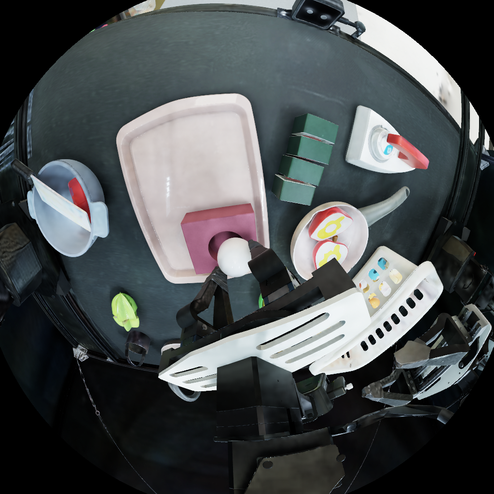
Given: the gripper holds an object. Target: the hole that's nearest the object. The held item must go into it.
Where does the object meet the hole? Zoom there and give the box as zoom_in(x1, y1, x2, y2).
zoom_in(180, 210, 290, 320)
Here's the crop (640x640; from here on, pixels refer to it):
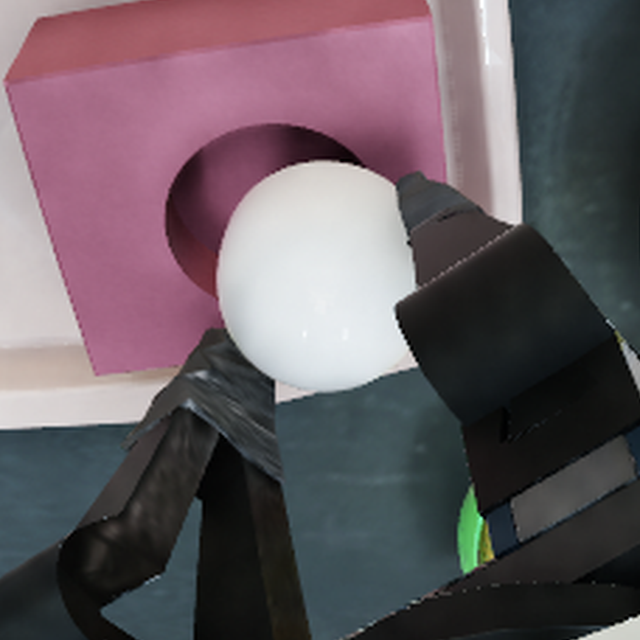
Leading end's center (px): [329, 257]
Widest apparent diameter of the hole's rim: 220 px
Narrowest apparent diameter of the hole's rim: 187 px
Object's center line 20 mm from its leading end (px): [320, 310]
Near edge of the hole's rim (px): [267, 123]
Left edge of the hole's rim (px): [164, 229]
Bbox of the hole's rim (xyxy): [164, 124, 384, 311]
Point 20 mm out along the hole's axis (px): [276, 284]
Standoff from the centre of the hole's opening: 6.6 mm
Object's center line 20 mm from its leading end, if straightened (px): [335, 324]
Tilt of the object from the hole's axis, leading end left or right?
Right
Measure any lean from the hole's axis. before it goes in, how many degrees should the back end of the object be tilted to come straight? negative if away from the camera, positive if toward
-8°
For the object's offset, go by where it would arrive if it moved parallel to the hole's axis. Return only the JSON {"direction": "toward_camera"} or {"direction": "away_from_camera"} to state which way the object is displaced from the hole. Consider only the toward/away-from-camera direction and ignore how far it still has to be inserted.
{"direction": "away_from_camera"}
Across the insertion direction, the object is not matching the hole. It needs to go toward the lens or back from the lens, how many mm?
Toward the lens, 4.1 mm.
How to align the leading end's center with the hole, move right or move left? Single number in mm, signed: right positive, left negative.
-9.5
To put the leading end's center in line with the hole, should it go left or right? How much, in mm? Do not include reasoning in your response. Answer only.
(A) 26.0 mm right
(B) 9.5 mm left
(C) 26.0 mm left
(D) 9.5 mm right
B
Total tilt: 10 deg
